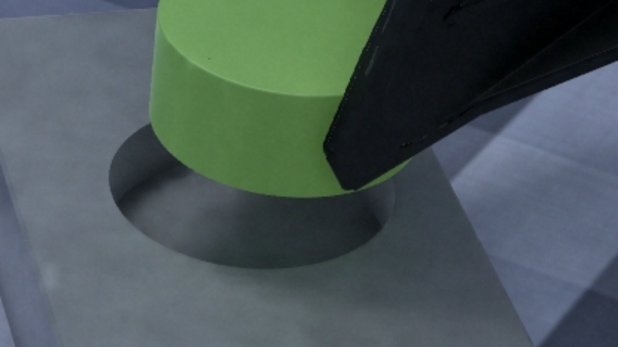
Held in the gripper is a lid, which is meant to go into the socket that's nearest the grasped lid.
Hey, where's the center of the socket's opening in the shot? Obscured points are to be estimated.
[252, 183]

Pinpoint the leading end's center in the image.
[284, 120]

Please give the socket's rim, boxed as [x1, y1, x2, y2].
[108, 104, 394, 268]

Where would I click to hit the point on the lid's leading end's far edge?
[290, 49]

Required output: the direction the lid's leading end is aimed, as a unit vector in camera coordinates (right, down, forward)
[-0.09, 0.83, 0.55]

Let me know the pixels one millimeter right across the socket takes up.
5.3

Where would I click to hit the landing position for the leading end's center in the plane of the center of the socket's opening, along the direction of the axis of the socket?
[276, 202]

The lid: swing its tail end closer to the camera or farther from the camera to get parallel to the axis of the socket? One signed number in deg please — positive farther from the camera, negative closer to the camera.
-1

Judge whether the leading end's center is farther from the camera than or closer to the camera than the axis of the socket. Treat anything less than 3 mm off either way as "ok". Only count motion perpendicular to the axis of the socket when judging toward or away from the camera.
Closer

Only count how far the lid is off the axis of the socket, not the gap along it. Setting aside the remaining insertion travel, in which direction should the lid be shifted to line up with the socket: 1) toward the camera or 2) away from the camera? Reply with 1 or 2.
2

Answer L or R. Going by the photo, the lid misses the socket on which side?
R

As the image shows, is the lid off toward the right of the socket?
Yes

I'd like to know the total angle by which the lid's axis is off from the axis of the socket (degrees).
1

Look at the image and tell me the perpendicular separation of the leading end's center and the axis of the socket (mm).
7.4
